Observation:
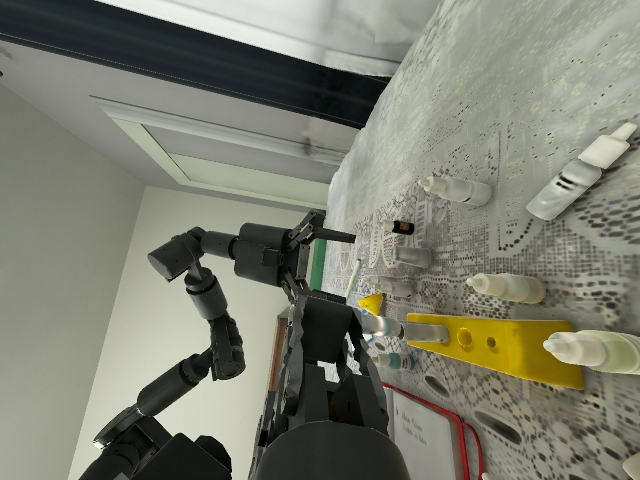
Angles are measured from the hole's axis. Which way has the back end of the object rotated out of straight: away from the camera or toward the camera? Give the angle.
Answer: Toward the camera, 9°
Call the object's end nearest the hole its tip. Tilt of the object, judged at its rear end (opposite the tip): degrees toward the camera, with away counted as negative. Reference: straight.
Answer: 9°
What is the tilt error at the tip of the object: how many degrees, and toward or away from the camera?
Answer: 9° away from the camera
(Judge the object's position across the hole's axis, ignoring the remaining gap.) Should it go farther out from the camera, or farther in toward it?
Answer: Farther in toward the camera, 3.0 mm.
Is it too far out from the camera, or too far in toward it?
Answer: Too far out from the camera, 3.0 mm.
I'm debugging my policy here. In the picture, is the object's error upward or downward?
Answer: Upward
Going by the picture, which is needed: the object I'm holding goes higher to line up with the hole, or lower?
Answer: lower
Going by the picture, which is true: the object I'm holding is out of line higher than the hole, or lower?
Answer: higher
